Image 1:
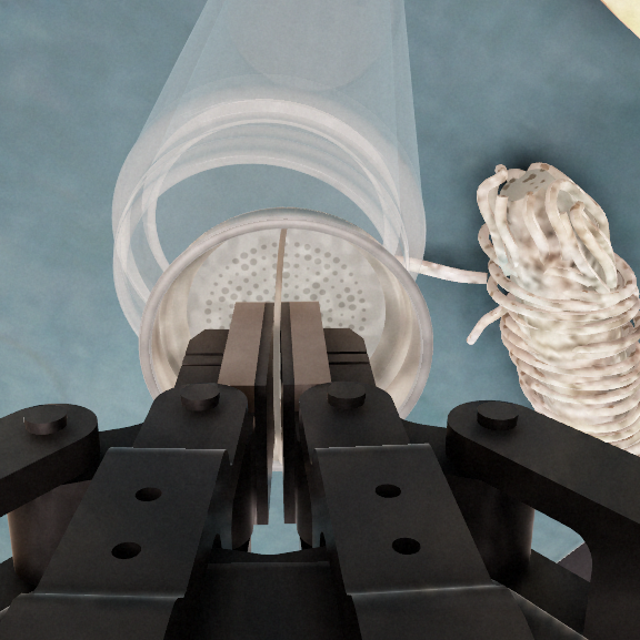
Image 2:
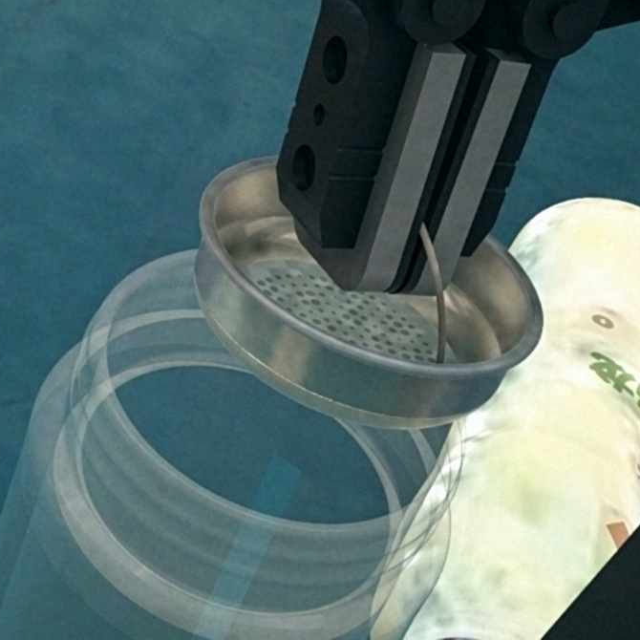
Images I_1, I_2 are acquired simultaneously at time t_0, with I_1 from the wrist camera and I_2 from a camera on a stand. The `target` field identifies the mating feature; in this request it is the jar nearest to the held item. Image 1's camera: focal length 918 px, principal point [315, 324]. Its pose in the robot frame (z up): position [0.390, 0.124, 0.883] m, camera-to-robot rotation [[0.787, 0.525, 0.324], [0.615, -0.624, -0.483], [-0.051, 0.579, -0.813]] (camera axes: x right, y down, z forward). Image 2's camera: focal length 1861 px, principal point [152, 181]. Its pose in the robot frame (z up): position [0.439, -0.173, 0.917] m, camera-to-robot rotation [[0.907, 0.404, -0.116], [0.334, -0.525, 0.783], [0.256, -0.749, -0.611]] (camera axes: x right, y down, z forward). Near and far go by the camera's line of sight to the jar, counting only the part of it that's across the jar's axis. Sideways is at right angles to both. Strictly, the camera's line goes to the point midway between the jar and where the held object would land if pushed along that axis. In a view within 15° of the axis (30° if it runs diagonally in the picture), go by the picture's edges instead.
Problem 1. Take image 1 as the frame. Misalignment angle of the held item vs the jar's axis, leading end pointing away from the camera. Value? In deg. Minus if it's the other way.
+8
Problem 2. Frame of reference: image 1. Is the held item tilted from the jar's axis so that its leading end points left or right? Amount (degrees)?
Left, 4°
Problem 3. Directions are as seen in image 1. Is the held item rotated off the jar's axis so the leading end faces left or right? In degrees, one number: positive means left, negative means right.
+4
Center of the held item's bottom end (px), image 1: [286, 314]
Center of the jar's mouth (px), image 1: [258, 288]
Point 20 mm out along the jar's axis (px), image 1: [247, 348]
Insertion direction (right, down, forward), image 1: [0.05, -0.58, 0.81]
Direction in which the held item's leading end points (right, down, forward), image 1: [-0.03, -0.47, 0.88]
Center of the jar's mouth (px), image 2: [282, 378]
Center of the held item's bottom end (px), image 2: [337, 339]
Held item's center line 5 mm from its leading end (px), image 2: [349, 312]
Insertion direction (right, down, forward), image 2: [-0.26, 0.75, 0.61]
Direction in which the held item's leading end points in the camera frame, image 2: [-0.29, 0.82, 0.49]
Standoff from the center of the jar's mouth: 0.008 m
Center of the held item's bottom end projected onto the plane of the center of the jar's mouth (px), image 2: [319, 378]
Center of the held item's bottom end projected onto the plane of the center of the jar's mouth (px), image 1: [289, 290]
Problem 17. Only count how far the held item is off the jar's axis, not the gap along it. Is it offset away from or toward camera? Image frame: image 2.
Away
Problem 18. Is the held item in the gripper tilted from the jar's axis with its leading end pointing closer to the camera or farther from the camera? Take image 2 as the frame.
Closer
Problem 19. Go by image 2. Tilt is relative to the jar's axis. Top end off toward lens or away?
away
